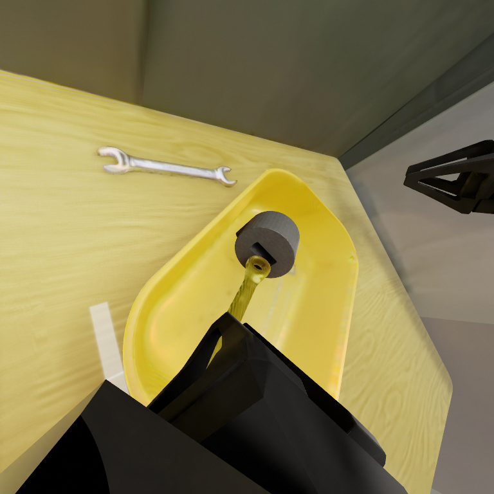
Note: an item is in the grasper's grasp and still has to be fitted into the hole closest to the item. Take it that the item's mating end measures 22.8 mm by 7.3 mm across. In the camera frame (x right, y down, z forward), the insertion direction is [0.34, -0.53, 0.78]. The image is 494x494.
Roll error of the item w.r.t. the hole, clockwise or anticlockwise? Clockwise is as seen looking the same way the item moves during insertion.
anticlockwise

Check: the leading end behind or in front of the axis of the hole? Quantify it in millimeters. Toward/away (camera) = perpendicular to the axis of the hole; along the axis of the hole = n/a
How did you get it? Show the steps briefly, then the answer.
Leading end at (261, 259), hole at (263, 254)
Gap along the axis ≈ 1.2 mm
Pushed straight in, it lands at (261, 258)
Its miss has a component of 4.1 px away from the viewer
Scale that way ≈ 0.8 px/mm
Offset = 4.1 / 0.8 = 5.1 mm
Final answer: behind, 5.1 mm

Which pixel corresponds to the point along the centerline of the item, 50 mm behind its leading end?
(242, 298)

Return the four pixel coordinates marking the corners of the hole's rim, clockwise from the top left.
(248, 247), (257, 241), (277, 262), (268, 267)

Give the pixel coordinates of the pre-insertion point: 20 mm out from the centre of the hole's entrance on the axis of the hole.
(256, 267)

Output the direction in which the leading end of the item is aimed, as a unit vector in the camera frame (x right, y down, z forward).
[0.35, -0.54, 0.77]

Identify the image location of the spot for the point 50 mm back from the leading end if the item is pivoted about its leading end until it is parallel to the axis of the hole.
(242, 298)
